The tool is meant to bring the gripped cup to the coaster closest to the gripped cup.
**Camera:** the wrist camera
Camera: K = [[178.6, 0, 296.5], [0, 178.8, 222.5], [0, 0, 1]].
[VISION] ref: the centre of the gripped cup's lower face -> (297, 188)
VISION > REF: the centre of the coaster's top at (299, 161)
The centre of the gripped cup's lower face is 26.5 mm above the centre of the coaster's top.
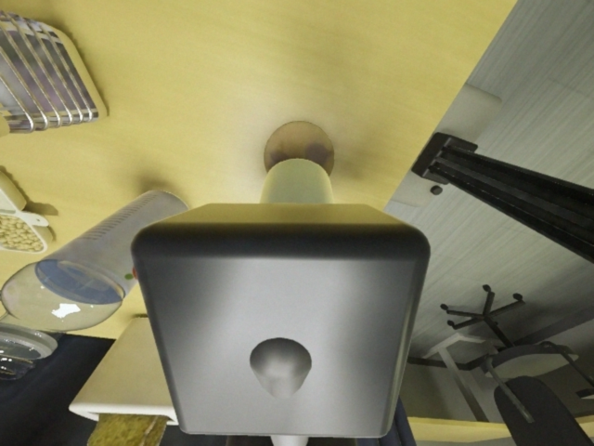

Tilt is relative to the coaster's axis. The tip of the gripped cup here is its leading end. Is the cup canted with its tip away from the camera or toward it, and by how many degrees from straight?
Tip toward the camera, 14°
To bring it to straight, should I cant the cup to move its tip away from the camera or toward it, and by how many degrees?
Tip away from the camera, 14°
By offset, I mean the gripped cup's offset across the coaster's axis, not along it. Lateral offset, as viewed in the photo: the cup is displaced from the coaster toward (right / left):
Left
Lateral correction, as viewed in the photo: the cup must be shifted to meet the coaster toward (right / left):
Right
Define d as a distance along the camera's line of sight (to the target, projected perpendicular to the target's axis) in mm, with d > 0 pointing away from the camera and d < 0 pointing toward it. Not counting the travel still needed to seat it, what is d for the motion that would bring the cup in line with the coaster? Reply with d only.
-24
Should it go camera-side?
Yes.
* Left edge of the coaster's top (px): (263, 161)
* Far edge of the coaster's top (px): (298, 194)
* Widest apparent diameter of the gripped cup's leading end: 65 px
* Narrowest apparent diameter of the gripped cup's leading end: 53 px
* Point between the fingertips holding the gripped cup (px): (296, 235)
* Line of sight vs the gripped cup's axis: 38°
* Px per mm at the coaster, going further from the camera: 0.8
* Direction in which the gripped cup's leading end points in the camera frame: [0.01, -0.76, 0.65]
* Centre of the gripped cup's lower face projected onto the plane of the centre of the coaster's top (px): (297, 180)
